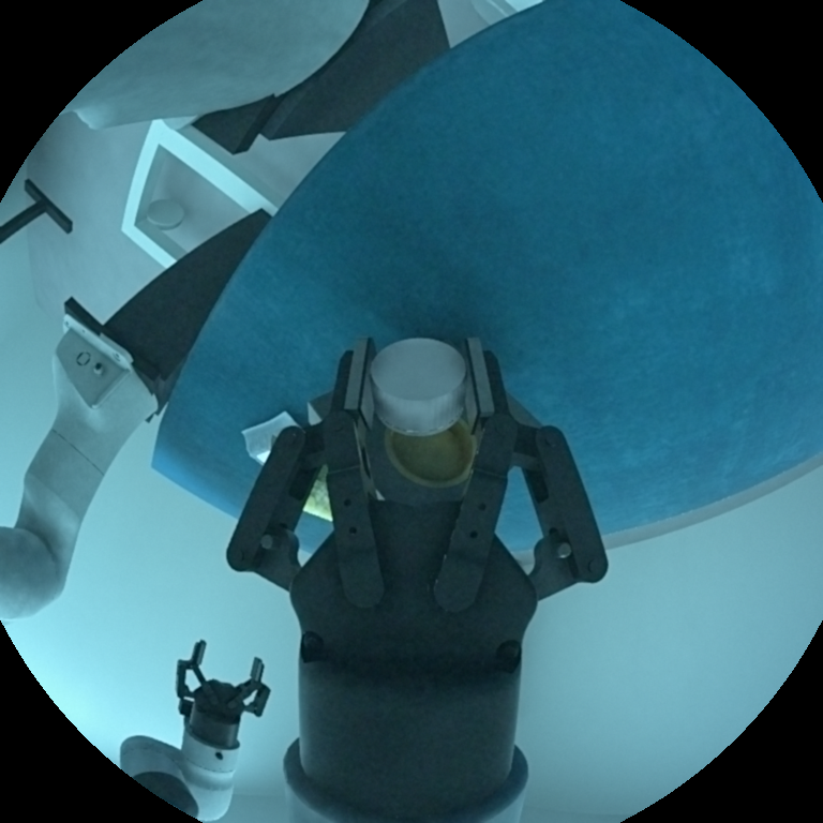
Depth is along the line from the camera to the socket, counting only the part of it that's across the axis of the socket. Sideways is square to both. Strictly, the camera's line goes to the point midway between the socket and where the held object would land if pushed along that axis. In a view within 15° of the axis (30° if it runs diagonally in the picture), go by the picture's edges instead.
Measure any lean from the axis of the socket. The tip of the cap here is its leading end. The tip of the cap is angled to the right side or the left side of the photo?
It is angled to the right side.
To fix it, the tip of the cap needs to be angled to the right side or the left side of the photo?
It needs to be angled to the left side.
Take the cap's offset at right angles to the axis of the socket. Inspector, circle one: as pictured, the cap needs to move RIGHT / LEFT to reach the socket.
Right
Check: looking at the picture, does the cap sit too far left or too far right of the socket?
Too far left
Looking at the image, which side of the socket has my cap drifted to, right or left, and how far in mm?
Left, 14.8 mm
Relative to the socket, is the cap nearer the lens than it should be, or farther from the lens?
Nearer
